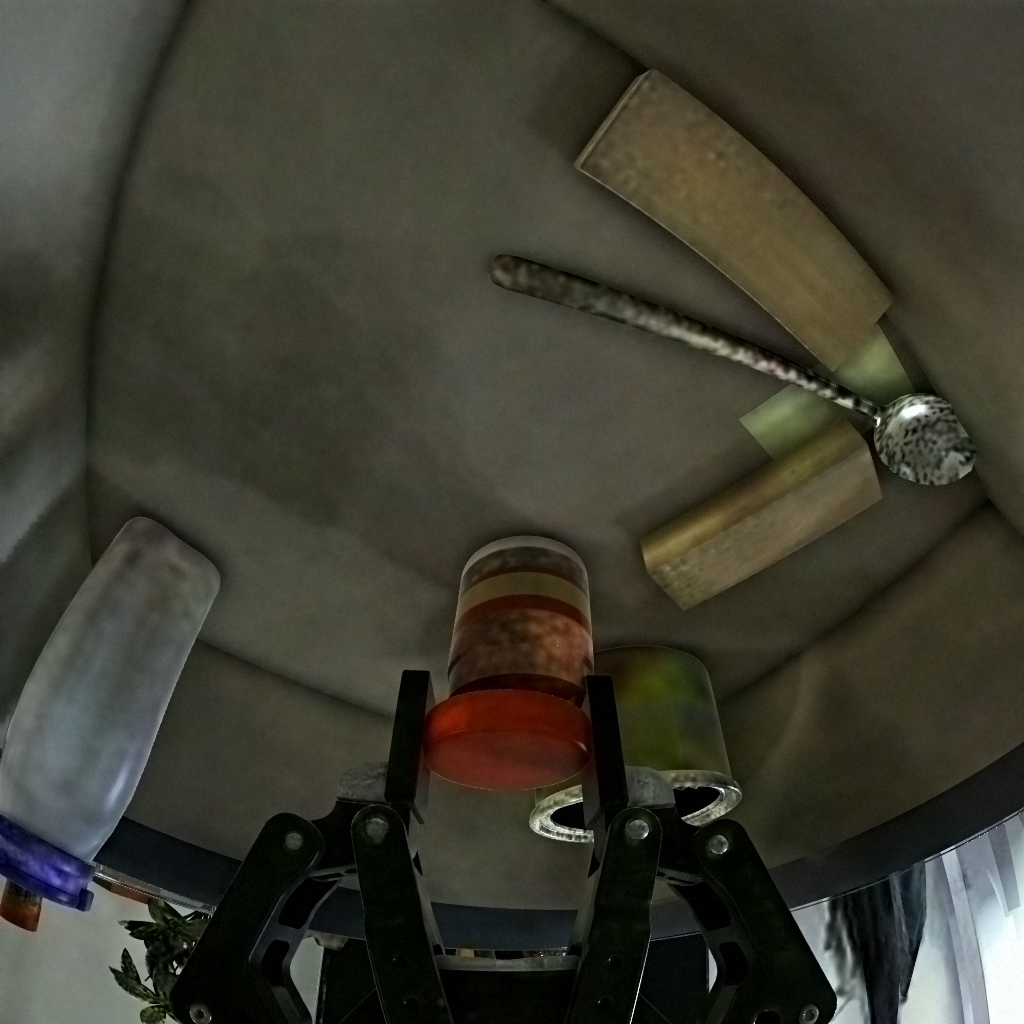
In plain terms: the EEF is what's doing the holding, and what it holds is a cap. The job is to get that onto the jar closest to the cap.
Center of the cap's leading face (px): (506, 729)
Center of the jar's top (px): (518, 710)
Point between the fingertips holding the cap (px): (506, 686)
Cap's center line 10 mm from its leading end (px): (506, 763)
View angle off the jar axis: 62.8°
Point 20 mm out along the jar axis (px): (518, 777)
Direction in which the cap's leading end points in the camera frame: [0.01, -0.63, 0.77]
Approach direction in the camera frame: [0.01, -0.65, 0.76]
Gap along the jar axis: 7 mm
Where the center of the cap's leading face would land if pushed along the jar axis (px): (507, 705)
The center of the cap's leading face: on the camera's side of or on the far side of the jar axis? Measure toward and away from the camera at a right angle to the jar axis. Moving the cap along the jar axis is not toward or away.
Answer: Camera's side
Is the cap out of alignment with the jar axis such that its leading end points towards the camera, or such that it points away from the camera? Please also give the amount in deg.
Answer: Away, 1.1°
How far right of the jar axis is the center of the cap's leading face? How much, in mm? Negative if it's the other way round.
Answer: -3
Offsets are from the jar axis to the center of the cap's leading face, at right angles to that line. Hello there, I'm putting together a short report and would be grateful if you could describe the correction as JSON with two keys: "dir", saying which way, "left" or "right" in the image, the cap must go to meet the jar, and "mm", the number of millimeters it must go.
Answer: {"dir": "right", "mm": 3}
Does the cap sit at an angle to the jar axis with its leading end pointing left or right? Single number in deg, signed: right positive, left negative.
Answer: 0.1
